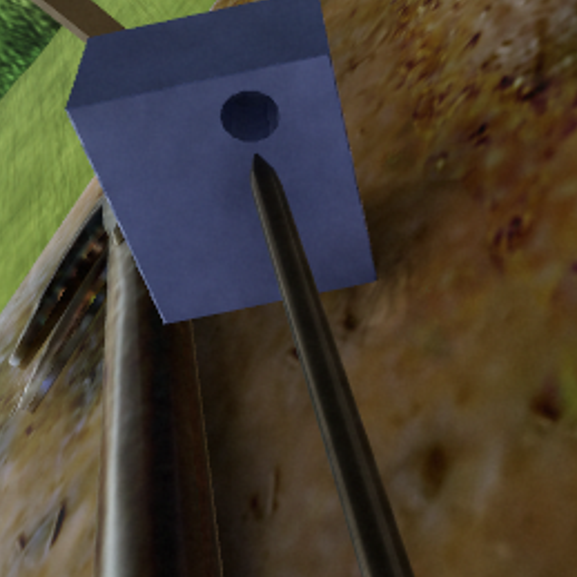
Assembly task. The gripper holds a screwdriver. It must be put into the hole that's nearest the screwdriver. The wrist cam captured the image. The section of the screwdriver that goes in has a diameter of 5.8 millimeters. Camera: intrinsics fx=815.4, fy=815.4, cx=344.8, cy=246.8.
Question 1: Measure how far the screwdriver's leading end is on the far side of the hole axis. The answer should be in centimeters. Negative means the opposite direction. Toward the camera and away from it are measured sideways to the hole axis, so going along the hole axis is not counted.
+0.29
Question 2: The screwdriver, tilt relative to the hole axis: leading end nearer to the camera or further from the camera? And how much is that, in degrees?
1° nearer
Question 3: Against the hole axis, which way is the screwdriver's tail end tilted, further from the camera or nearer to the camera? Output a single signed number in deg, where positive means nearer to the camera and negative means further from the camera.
-1
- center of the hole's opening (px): (250, 116)
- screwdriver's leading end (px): (256, 155)
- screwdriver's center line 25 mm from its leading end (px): (282, 238)
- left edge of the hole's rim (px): (220, 117)
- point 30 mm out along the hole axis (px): (252, 208)
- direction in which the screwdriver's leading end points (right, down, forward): [-0.25, -0.64, 0.73]
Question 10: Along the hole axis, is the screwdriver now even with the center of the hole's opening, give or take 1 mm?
no
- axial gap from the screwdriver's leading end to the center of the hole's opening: 0.92 cm
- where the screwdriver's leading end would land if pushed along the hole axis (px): (255, 129)
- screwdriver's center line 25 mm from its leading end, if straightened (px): (258, 237)
